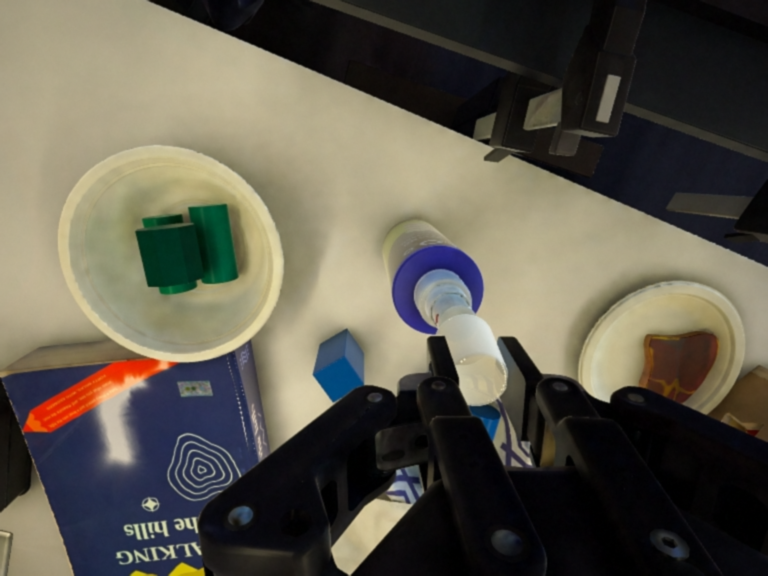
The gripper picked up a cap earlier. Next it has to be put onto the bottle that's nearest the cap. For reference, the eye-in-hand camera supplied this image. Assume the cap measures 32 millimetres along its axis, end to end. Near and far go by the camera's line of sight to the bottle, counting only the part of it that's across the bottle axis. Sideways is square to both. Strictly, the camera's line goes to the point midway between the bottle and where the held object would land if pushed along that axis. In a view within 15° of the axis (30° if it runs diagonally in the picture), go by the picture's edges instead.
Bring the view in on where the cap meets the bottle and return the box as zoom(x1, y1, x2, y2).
zoom(390, 280, 520, 410)
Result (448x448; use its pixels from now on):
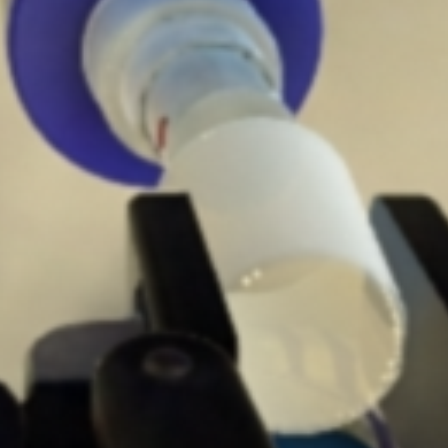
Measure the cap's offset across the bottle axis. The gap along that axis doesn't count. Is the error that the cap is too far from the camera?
Yes
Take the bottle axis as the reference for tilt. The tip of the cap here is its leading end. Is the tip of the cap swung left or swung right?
It's swung right.
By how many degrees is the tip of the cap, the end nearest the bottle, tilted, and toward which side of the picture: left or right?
4° to the right
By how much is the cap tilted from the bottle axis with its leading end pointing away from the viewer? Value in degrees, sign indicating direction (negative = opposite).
-2
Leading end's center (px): [253, 210]
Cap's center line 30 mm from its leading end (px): [301, 339]
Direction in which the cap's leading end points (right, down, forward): [0.01, -0.33, 0.94]
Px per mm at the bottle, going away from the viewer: 7.3
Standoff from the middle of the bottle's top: 8.6 mm
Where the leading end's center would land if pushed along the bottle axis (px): [239, 184]
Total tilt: 5°
